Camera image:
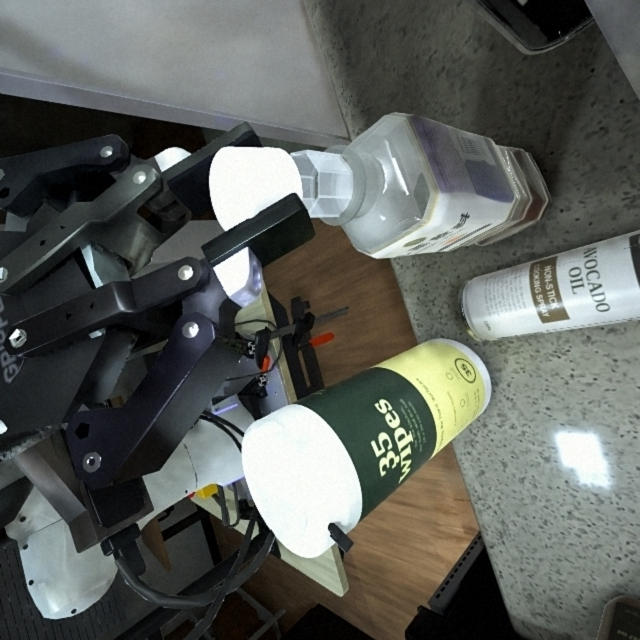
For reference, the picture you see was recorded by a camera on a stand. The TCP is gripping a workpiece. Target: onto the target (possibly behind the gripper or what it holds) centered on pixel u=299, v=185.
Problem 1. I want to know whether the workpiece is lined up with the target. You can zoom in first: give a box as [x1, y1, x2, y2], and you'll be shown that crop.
[190, 100, 360, 270]
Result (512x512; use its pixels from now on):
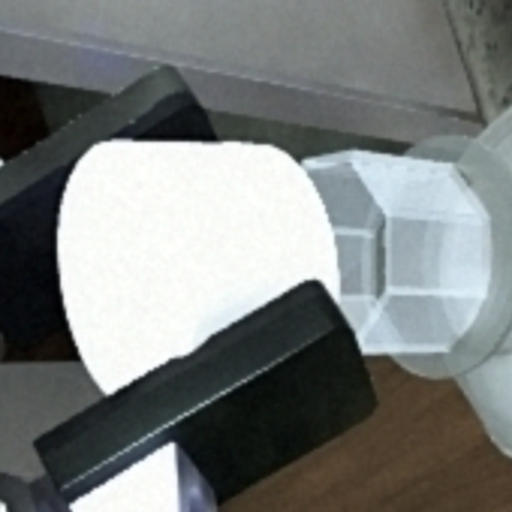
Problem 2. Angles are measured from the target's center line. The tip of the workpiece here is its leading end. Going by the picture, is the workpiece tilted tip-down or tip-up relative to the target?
tip-up
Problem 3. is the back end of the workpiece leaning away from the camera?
yes
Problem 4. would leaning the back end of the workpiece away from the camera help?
no
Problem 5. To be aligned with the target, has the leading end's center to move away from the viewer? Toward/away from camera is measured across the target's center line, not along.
no
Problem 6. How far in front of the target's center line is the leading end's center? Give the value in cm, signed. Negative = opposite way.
-0.23
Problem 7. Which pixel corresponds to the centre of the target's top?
[328, 257]
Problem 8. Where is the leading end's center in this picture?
[264, 280]
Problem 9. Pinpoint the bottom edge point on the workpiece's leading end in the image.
[269, 405]
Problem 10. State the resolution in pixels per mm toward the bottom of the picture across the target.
8.1
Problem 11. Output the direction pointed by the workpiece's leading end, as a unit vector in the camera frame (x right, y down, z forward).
[0.75, -0.25, 0.61]
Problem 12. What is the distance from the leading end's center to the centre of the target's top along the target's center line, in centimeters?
0.87
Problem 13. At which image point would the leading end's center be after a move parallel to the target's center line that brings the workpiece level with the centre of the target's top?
[316, 283]
